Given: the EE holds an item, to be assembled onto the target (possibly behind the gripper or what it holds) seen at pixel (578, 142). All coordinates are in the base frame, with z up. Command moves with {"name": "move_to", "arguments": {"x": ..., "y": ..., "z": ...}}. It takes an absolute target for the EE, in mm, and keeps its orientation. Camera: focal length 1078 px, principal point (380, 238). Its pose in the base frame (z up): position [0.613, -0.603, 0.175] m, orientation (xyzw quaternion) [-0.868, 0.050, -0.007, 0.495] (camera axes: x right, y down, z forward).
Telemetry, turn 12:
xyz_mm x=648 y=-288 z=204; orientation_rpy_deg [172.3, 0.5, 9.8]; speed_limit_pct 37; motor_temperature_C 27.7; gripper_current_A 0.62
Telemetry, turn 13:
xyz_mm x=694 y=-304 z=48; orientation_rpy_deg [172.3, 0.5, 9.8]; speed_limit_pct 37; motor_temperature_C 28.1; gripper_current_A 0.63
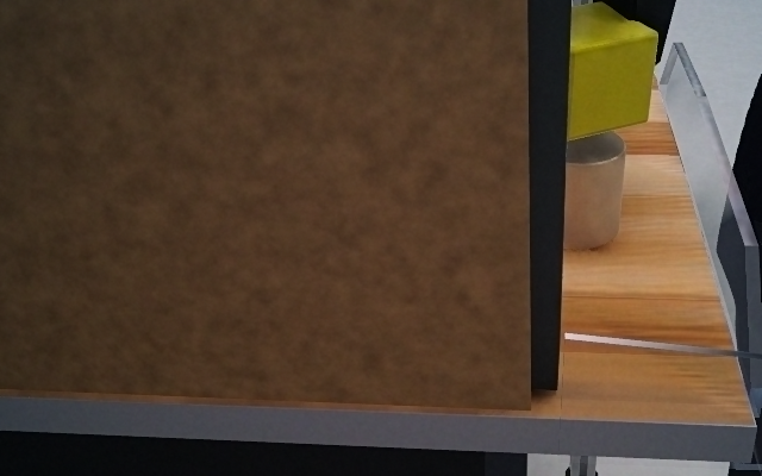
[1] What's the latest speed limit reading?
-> 37%
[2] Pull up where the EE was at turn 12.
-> x=648 y=-288 z=204
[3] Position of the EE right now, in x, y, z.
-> x=694 y=-304 z=48
